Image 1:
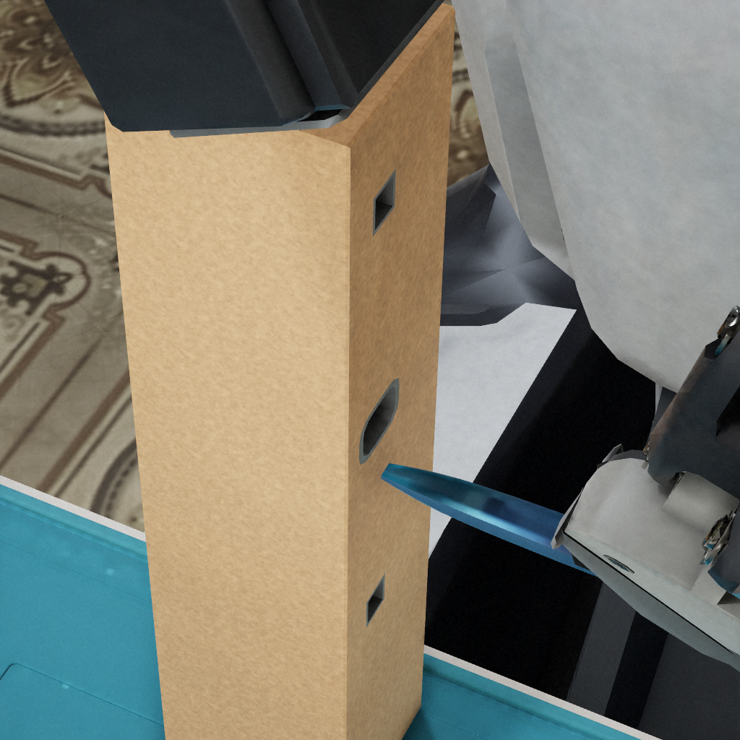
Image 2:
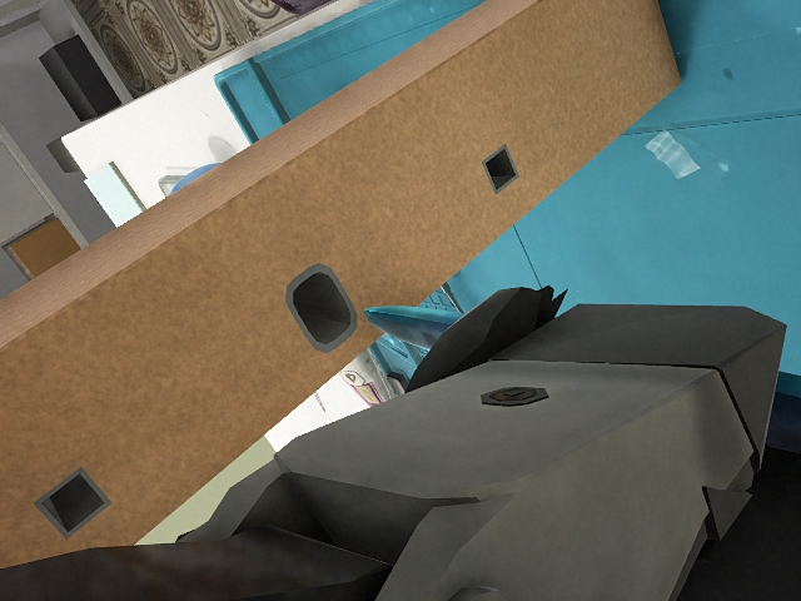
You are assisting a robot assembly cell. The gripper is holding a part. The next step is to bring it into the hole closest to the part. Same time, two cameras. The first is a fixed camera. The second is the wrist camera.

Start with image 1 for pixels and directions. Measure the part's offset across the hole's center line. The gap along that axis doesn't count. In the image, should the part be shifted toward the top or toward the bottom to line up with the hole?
Toward the top
